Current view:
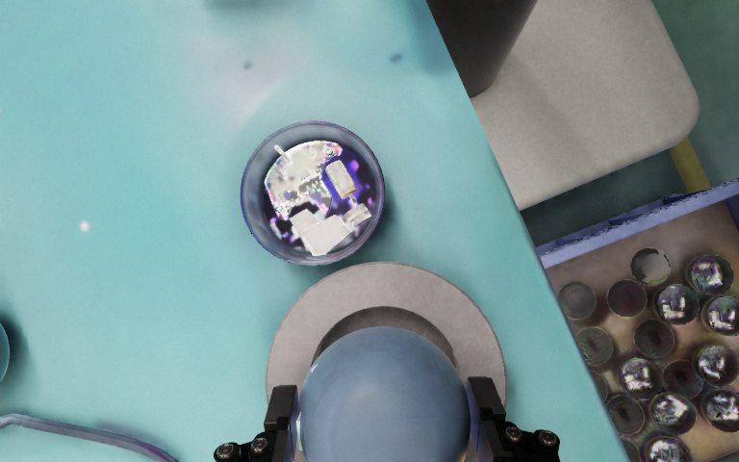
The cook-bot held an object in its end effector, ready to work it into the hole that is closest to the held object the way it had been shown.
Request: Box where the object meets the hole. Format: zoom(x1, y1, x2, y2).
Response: zoom(300, 182, 580, 462)
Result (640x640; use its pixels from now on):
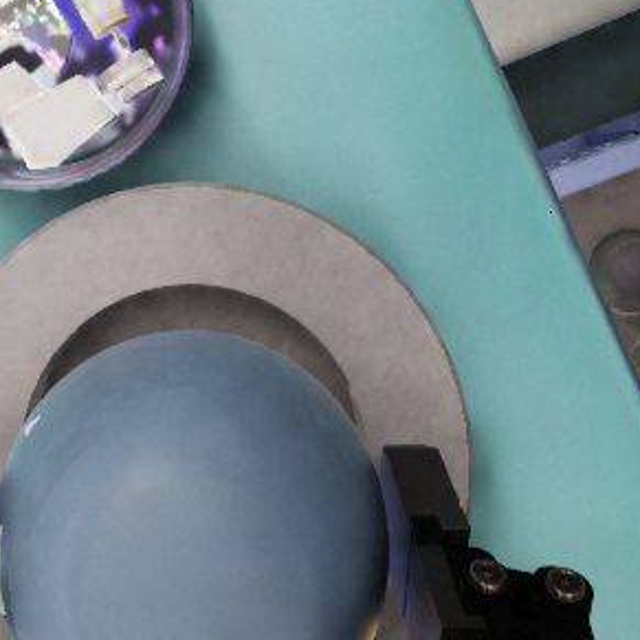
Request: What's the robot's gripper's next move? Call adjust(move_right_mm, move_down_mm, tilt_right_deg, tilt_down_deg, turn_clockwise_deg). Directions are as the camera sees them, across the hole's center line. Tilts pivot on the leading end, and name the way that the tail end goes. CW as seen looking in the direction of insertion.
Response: adjust(-0.4, -3.9, -4, 0, 0)
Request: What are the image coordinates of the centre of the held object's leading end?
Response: (189, 525)
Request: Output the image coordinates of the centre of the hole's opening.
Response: (192, 459)
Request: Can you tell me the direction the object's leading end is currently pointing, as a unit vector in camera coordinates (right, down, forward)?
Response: [-0.01, 0.07, 1.00]
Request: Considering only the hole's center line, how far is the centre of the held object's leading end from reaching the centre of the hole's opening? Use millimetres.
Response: Hard to tell when looking along the axis: about 21 to 43 mm. A look from the side would settle it.
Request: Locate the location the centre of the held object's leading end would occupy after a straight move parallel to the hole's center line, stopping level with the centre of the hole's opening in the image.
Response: (194, 481)
